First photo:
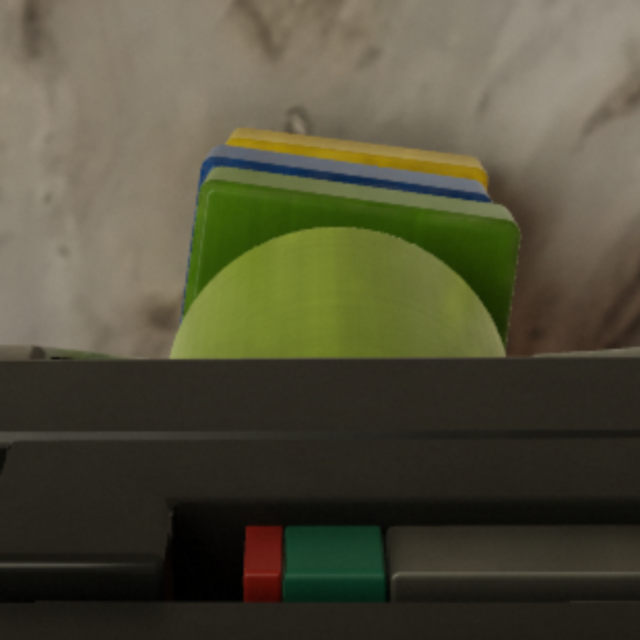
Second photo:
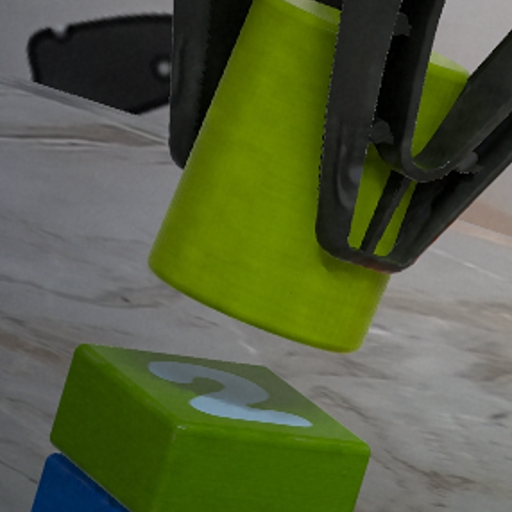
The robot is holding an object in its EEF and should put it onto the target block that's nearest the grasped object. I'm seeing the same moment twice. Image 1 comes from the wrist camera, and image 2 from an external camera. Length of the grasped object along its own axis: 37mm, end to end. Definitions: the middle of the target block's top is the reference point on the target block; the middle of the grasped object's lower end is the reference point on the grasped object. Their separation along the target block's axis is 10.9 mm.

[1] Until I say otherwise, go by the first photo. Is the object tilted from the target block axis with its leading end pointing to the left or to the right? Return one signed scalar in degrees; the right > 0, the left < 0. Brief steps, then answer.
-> Leading end at (337, 388)
10 mm back along its center line: (339, 432)
If it were straight, that would be at (336, 414)
The difference has a component of 2.1 px to the right
At about 12.7 px/mm, that's 2.1 / 12.7 = 0.2 mm
Its rear end leans asin(0.2 / 10) = 1° that way, so its leading end points to the left
=> -1
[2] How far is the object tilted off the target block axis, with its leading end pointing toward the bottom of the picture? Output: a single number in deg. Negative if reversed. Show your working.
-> Leading end at (337, 388)
10 mm back along its center line: (339, 432)
If it were straight, that would be at (336, 414)
The difference has a component of 18.8 px toward the bottom of the picture
At about 12.69 px/mm, that's 18.8 / 12.69 = 1.5 mm
Its rear end leans asin(1.5 / 10) = 9° that way, so its leading end points toward the top of the picture
=> -9
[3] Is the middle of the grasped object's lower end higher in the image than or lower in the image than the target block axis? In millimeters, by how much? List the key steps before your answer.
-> Leading end at (337, 388), target block at (339, 361)
Gap along the axis ≈ 10.9 mm
Pushed straight on, it lands at (337, 363)
Its miss has a component of 2.5 px toward the bottom of the picture
Scale that way ≈ 11.35 px/mm
Offset = 2.5 / 11.35 = 0.2 mm
=> lower, 0.2 mm
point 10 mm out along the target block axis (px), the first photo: (339, 383)
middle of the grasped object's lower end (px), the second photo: (251, 310)
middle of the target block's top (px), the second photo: (224, 392)
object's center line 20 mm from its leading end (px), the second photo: (313, 161)
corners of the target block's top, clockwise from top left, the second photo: (72, 339), (267, 363), (378, 446), (179, 423)
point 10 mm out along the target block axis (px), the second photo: (247, 317)
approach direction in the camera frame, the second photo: [-0.29, 0.93, 0.21]
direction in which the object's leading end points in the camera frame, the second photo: [-0.39, 0.92, 0.10]
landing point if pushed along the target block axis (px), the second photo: (226, 393)
